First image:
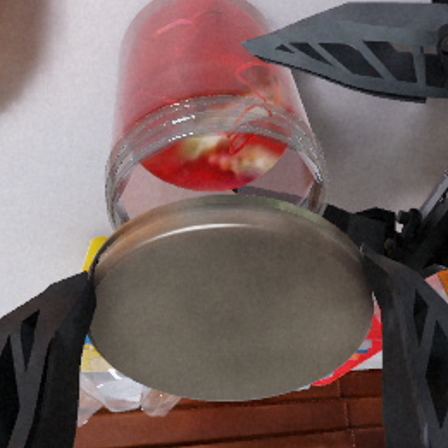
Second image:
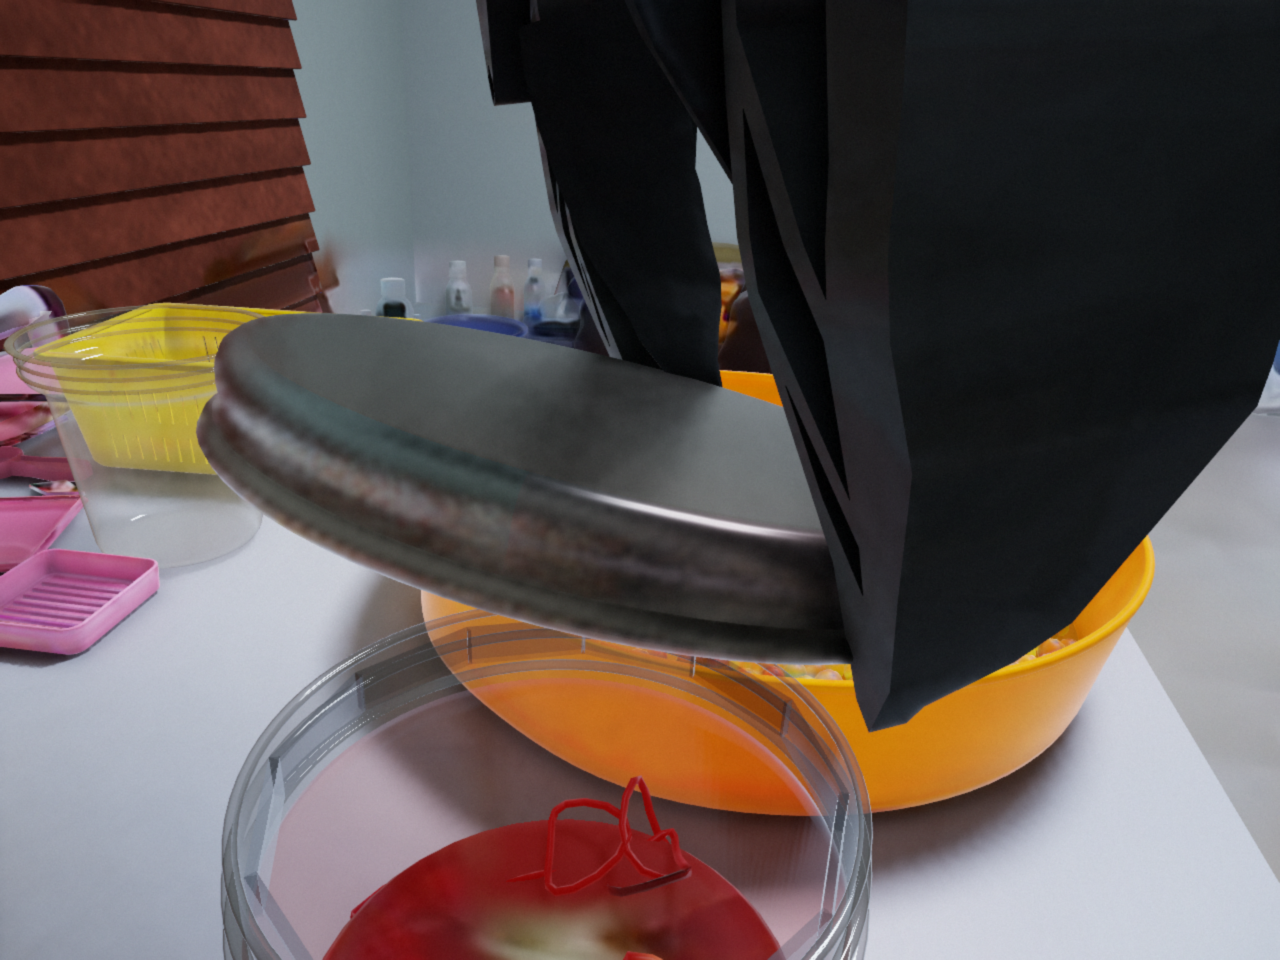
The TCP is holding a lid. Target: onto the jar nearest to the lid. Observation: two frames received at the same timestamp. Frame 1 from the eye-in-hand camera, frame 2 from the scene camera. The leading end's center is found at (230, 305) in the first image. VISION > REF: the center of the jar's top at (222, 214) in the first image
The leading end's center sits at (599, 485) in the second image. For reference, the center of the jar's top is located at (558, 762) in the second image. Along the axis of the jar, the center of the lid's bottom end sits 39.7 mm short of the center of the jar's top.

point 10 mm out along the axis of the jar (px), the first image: (225, 236)
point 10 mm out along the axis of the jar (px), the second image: (559, 701)

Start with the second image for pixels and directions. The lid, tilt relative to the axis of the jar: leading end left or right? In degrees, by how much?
left, 12°
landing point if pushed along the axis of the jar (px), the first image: (218, 207)
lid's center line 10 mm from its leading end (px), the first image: (230, 332)

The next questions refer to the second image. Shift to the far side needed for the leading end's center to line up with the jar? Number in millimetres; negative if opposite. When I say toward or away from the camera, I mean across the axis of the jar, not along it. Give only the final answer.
-2
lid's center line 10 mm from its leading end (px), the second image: (619, 403)

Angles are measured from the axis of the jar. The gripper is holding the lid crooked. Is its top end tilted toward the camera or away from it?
away

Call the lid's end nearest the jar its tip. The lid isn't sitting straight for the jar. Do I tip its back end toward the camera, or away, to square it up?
Toward
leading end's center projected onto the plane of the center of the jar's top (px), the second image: (590, 751)
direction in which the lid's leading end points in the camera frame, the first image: [-0.05, -0.64, 0.77]

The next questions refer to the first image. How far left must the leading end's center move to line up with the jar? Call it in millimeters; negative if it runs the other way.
-1

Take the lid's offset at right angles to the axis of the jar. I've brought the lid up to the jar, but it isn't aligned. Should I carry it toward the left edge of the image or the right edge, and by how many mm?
The right edge, 1 mm
